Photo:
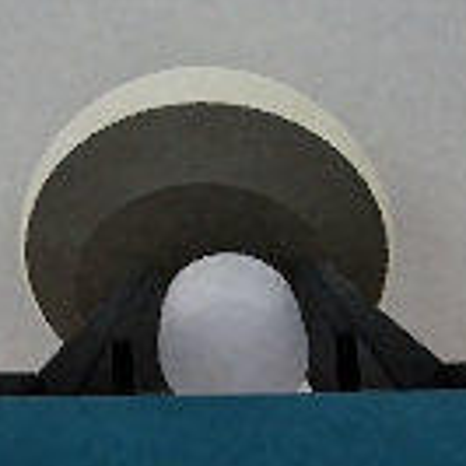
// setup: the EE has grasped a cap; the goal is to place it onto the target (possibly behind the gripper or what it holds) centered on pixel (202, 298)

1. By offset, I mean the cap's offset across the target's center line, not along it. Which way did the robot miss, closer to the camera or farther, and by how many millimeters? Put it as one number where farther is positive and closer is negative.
-9 mm

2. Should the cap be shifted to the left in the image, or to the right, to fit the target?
It should be shifted to the left.

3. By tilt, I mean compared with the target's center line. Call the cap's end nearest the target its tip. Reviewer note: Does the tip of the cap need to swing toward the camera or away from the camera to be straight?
The tip needs to swing 12° toward the camera.

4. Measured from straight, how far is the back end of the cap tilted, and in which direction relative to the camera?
12°, toward the camera
